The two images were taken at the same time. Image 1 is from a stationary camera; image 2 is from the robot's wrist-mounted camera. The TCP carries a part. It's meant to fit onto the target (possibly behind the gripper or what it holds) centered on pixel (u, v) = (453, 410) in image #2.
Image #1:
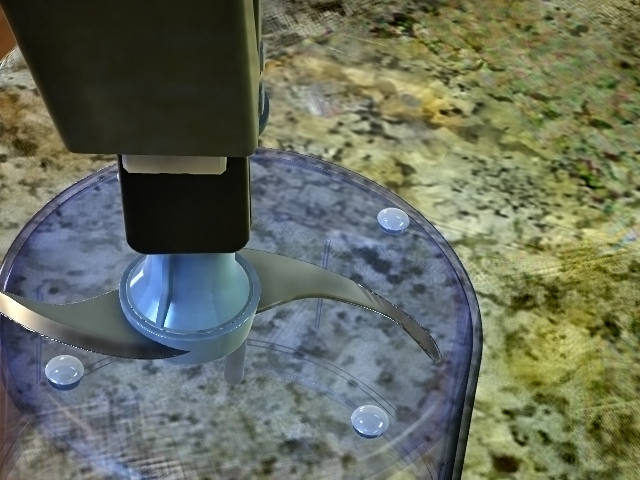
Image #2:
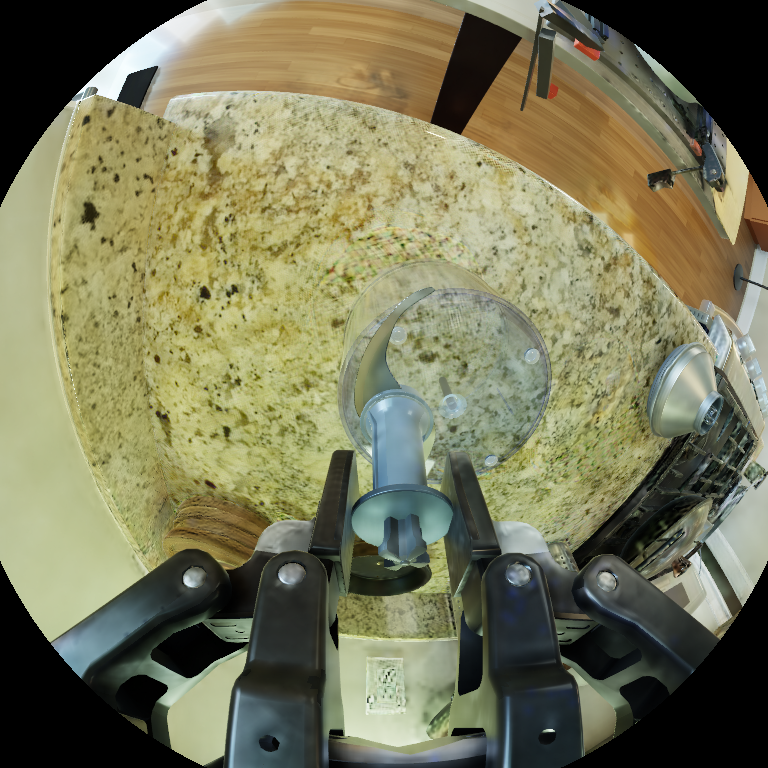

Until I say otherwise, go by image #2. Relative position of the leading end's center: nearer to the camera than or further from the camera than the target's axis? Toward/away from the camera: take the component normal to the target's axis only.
nearer

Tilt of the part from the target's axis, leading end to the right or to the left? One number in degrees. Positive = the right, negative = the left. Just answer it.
0.7

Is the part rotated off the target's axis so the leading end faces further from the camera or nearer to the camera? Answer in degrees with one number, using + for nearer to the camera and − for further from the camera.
-1.9

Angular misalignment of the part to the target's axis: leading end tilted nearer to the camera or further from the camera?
further
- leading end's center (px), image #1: (189, 319)
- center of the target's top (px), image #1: (245, 287)
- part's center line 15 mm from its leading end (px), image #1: (190, 267)
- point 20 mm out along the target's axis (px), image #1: (252, 224)
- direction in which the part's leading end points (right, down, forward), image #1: [-0.08, 0.72, 0.68]
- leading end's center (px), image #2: (396, 411)
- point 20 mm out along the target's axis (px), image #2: (463, 434)
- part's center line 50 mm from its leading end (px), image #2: (401, 504)
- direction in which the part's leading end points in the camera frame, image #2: [0.01, -0.44, 0.90]
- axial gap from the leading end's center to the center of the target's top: 19.2 mm
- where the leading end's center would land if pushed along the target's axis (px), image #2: (394, 389)
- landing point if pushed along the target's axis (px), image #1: (185, 380)
